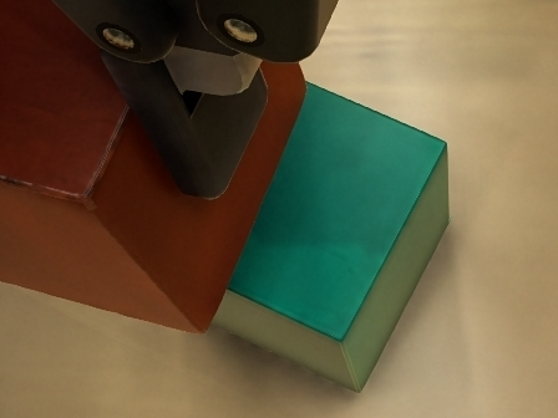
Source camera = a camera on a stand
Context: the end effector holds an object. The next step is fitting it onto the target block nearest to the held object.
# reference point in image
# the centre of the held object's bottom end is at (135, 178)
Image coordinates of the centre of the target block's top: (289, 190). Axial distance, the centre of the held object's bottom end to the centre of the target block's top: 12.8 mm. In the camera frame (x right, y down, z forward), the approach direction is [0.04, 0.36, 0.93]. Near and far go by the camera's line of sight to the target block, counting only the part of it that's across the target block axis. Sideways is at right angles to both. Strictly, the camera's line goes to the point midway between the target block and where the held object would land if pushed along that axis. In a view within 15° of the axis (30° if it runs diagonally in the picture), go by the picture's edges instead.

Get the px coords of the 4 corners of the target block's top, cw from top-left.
(241, 49), (450, 140), (342, 345), (125, 241)

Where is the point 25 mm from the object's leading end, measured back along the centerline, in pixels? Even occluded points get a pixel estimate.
(79, 107)

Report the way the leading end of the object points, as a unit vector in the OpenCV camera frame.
[0.17, 0.43, 0.88]

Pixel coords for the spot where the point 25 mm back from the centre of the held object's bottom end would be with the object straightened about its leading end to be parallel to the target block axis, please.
(98, 118)

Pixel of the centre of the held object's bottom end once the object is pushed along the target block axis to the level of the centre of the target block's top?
(151, 204)

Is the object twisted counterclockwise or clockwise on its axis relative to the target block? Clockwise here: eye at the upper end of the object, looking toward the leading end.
Counterclockwise

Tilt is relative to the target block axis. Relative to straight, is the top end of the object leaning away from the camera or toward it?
It leans 8 degrees away from the camera.

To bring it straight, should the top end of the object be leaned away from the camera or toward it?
Lean it 8 degrees toward the camera.

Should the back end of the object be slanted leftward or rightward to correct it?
It should be slanted rightward.

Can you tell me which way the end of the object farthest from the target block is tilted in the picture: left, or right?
Left

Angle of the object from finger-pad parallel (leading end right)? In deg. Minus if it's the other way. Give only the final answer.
0
